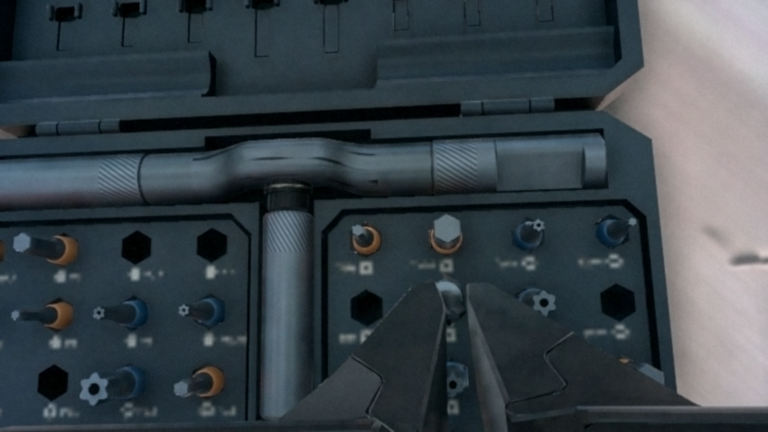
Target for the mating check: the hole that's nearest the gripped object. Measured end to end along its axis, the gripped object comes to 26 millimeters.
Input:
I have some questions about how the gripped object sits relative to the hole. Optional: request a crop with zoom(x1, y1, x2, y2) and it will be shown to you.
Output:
zoom(360, 220, 500, 360)
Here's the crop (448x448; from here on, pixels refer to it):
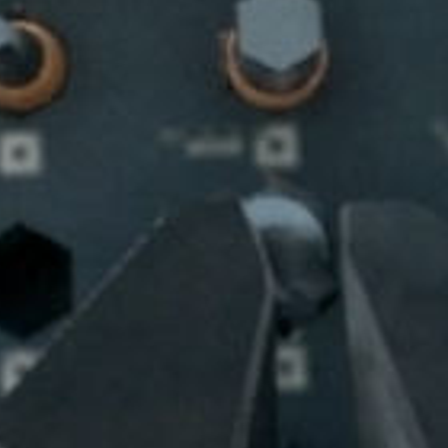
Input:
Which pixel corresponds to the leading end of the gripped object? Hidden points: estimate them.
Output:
(260, 224)
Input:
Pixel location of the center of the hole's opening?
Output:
(283, 275)
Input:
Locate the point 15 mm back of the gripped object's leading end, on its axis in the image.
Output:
(280, 268)
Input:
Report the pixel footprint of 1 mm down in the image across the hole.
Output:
14.9
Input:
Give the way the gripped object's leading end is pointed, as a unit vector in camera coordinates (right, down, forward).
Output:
[0.02, -0.04, 1.00]
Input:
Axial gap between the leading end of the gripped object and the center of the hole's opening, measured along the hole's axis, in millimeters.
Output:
Can't tell exactly when looking along the axis: about 5 to 20 mm. A look from the side would help.
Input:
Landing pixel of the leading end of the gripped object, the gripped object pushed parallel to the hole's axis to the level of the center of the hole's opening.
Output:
(259, 235)
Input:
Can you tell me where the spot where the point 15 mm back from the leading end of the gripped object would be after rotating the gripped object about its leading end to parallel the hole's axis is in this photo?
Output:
(262, 209)
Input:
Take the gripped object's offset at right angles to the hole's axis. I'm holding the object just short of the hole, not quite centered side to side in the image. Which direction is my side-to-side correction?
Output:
Rightward.
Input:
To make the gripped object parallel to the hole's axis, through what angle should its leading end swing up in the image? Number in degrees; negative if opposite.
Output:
-12
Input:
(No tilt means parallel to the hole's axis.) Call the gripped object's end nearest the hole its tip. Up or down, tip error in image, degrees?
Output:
Up 12°
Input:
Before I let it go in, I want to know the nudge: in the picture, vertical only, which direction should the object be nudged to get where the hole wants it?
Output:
Down
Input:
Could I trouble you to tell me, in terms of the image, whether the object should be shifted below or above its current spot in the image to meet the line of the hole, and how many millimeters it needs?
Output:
Below, 2.7 mm
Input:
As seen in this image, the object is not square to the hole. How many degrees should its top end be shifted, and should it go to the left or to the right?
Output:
3 degrees, to the left
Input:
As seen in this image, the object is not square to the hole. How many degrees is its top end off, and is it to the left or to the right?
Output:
3 degrees, to the right
